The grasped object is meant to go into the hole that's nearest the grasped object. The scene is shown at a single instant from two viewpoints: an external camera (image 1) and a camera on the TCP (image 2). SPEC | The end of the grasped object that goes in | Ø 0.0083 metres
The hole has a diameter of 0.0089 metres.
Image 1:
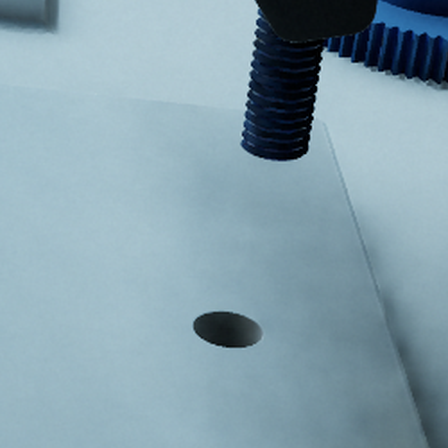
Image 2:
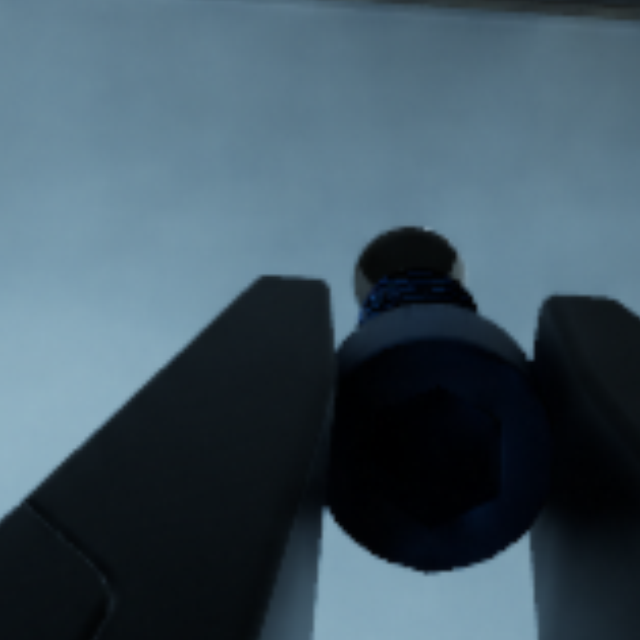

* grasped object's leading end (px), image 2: x=418, y=325
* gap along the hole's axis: 26.1 mm
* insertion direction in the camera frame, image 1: [-0.19, 0.83, 0.53]
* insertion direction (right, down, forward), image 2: [0.04, -0.07, 1.00]
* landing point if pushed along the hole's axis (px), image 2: x=408, y=251
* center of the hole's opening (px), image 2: x=410, y=282
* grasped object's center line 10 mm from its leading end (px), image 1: x=285, y=70
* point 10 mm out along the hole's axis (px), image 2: x=413, y=309
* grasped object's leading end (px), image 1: x=274, y=147
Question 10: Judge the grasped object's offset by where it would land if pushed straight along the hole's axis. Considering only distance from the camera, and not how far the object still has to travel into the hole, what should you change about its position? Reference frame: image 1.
Move it closer to the camera
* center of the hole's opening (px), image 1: x=228, y=328
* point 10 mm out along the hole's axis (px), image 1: x=237, y=261
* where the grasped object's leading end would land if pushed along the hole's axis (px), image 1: x=247, y=328
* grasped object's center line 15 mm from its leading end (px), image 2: x=426, y=387
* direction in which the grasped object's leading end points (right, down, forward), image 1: [-0.18, 0.83, 0.53]
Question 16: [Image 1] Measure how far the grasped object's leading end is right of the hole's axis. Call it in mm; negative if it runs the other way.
2.5
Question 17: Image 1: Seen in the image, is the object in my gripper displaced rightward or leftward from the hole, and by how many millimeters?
Rightward, 2.5 mm
